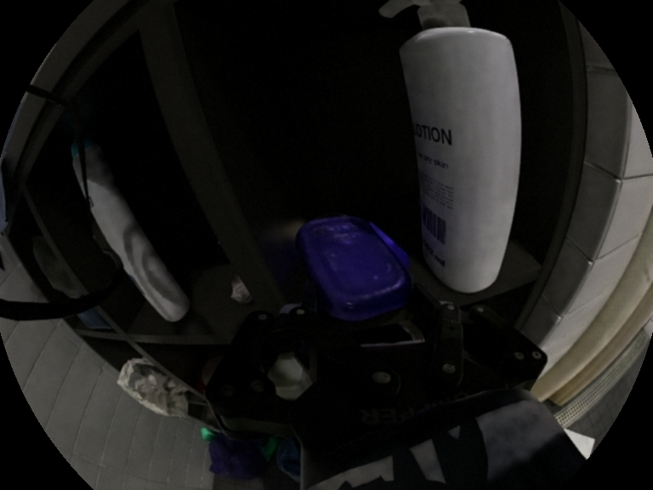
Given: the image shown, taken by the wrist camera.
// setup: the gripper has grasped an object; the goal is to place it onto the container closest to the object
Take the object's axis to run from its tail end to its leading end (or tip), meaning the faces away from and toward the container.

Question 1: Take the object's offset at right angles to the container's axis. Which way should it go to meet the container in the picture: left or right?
Right
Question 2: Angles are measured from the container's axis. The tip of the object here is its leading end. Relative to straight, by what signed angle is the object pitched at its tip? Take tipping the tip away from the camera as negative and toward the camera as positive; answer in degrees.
-4°
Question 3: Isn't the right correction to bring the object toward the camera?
No
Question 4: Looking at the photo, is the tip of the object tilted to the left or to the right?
To the left.
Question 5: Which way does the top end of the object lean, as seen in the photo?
Right
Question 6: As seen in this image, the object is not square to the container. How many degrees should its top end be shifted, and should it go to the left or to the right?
16 degrees, to the left
